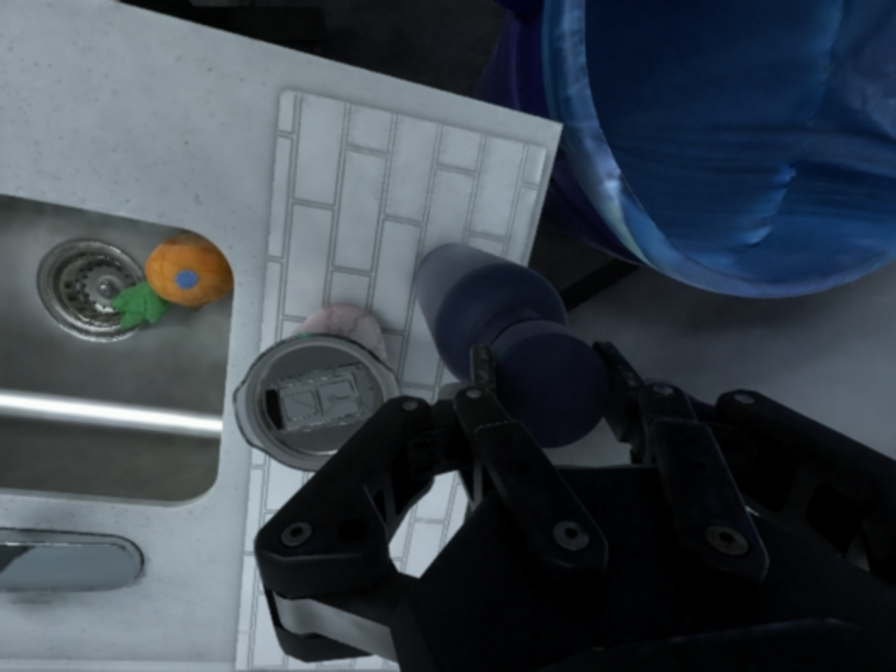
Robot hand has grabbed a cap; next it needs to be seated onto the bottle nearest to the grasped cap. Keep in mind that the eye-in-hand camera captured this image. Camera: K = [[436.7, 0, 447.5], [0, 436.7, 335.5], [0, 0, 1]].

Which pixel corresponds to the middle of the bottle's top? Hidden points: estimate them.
(528, 357)
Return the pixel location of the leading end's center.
(536, 370)
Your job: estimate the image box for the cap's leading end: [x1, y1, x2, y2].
[484, 319, 588, 419]
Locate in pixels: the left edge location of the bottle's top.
(487, 359)
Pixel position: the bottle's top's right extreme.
(568, 355)
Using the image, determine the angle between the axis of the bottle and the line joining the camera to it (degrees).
26.3°
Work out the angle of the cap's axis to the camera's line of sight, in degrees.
19.4°
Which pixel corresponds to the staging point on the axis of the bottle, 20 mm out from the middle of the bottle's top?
(544, 373)
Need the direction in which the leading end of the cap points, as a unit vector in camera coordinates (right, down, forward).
[0.03, -0.21, 0.98]
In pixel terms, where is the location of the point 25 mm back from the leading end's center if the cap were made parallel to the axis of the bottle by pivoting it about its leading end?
(559, 395)
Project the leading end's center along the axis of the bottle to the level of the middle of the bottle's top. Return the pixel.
(525, 359)
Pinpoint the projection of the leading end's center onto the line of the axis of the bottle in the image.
(540, 369)
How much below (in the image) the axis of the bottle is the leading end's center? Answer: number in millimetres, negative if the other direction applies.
0.5
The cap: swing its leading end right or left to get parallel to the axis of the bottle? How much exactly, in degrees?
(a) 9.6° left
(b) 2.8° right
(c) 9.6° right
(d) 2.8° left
a
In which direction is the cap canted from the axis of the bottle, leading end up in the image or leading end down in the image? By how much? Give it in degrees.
Down, 3.5°
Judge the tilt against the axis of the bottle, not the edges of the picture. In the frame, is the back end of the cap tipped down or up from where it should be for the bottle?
up
